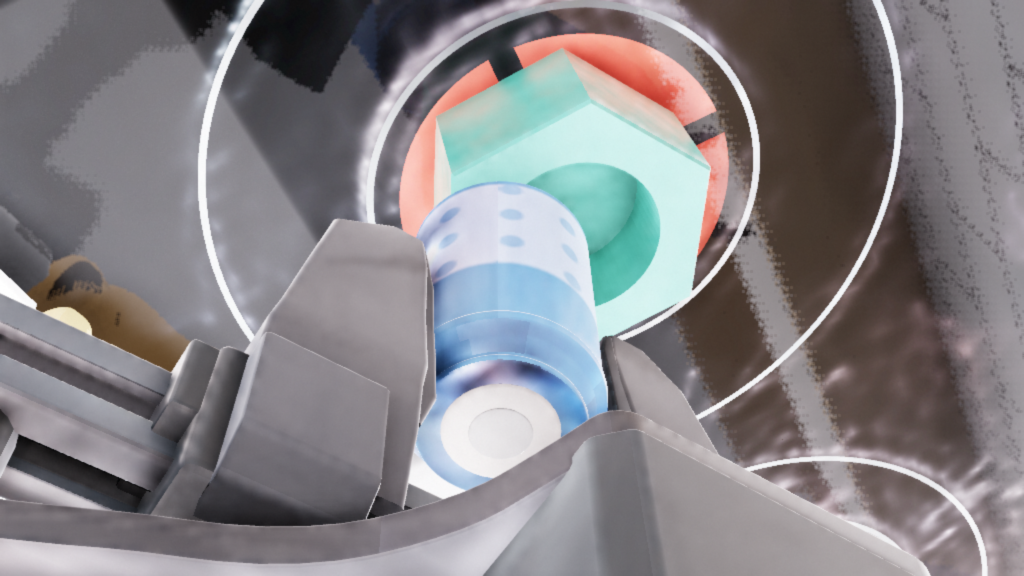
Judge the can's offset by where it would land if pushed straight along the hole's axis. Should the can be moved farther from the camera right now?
Yes
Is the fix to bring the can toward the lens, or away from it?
Away from the lens, 11 mm.
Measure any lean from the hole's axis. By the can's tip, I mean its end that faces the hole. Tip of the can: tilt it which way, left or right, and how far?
9° to the left
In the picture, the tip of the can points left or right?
right
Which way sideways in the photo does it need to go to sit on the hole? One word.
right
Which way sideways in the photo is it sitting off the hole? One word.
left
